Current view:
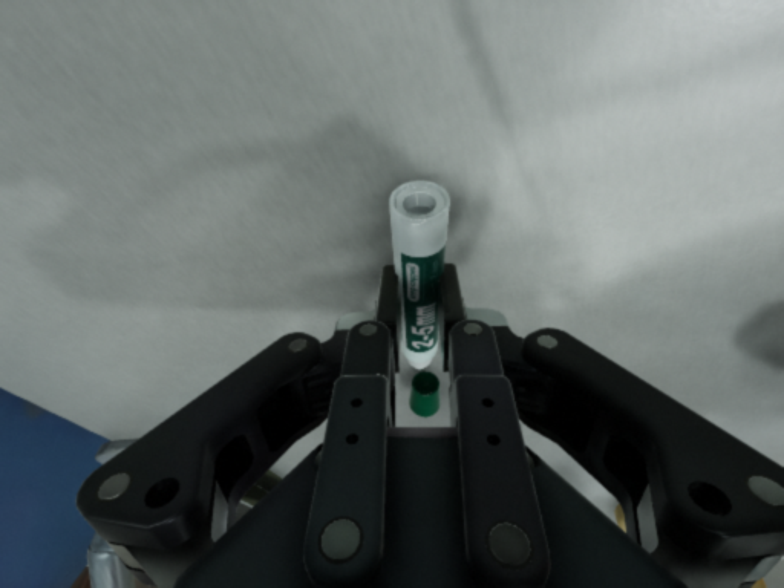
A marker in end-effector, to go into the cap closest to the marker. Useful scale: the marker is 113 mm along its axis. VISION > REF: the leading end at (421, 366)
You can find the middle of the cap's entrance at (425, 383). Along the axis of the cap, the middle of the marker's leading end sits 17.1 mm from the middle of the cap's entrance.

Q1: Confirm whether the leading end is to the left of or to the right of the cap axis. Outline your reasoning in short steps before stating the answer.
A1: Leading end at (421, 366), cap at (425, 383)
Gap along the axis ≈ 17.1 mm
Pushed straight in, it lands at (420, 383)
Its miss has a component of 4.9 px left
Scale that way ≈ 1.8 px/mm
Offset = 4.9 / 1.8 = 2.7 mm
=> Left
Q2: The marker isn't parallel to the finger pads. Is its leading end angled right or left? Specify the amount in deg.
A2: 1° left
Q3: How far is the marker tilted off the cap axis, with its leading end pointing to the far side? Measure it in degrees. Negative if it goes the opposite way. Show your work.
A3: Leading end at (421, 366)
50 mm back along its center line: (421, 314)
If it were straight, that would be at (422, 305)
The difference has a component of 9.3 px to the near side
At about 1.79 px/mm, that's 9.3 / 1.79 = 5.2 mm
Its back end leans asin(5.2 / 50) = 6° that way, so its leading end points to the far side
=> 6
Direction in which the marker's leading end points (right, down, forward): [0.06, 0.59, 0.81]
